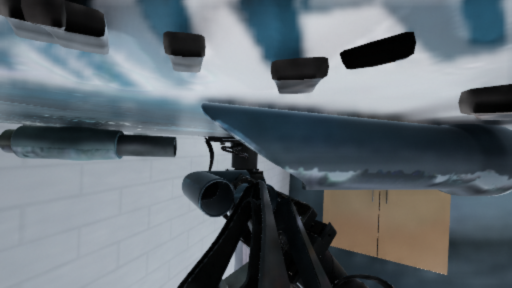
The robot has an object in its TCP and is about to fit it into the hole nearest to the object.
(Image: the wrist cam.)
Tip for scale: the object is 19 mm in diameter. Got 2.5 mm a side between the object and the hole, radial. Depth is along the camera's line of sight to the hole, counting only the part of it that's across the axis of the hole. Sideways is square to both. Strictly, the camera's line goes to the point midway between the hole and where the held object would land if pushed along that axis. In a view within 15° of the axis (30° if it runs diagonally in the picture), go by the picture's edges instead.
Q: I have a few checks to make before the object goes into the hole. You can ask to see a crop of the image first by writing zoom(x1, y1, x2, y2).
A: zoom(180, 130, 310, 260)
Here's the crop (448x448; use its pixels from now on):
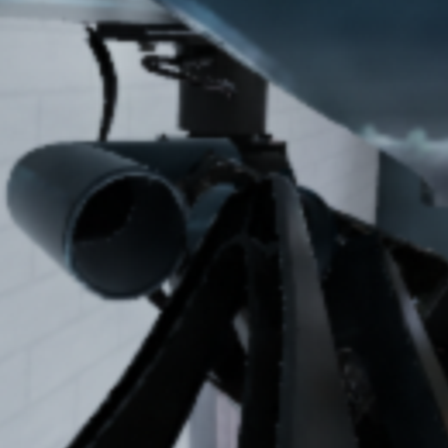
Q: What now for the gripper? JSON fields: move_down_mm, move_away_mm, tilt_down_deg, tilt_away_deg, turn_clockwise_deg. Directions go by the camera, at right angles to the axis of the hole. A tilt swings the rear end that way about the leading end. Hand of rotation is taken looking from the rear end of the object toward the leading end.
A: {"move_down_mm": 9.2, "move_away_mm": -14.3, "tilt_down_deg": 12, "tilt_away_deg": -2, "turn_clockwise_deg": 0}
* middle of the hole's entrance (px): (130, 234)
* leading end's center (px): (222, 231)
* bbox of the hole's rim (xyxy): [73, 176, 183, 293]
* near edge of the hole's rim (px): (81, 208)
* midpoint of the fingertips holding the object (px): (308, 220)
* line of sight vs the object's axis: 35.3°
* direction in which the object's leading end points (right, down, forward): [-0.62, 0.14, 0.77]
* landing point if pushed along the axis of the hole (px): (204, 223)
